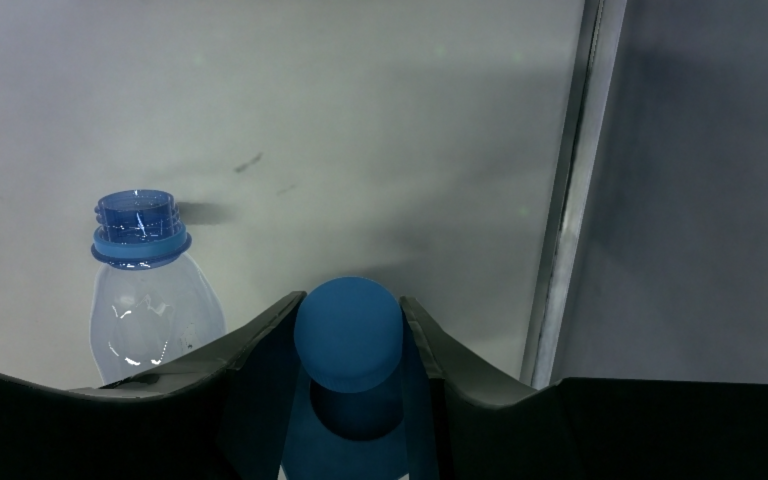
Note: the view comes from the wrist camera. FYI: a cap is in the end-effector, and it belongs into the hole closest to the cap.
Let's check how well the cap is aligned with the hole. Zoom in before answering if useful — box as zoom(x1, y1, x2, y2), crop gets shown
zoom(240, 250, 470, 480)
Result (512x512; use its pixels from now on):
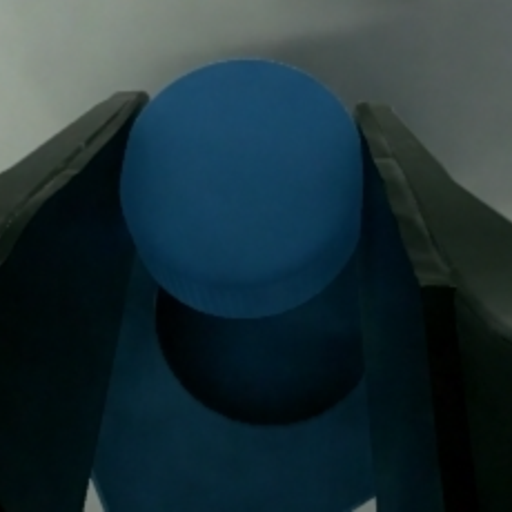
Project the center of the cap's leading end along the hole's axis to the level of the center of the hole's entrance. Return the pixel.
(238, 258)
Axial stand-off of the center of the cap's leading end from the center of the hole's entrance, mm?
26.6 mm
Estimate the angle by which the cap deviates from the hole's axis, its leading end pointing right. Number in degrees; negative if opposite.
8
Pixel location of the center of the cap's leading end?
(248, 199)
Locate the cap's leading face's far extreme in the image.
(272, 97)
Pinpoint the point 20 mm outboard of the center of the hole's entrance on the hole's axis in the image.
(281, 261)
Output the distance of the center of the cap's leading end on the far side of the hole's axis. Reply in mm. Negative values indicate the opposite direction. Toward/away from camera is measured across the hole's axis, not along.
5.4
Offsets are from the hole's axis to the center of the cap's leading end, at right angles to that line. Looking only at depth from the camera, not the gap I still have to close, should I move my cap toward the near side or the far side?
Toward the near side.
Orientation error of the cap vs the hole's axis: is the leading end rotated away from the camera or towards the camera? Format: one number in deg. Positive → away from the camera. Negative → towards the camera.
0
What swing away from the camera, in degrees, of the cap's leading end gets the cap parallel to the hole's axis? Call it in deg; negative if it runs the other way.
0
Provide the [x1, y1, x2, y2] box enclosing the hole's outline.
[154, 190, 384, 425]
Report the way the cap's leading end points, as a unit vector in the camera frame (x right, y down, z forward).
[0.02, 0.58, 0.82]
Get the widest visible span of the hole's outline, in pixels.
235 px
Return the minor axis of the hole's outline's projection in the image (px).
230 px
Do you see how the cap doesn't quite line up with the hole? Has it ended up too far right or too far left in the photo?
It's ended up too far left.
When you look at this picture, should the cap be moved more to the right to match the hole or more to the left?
right
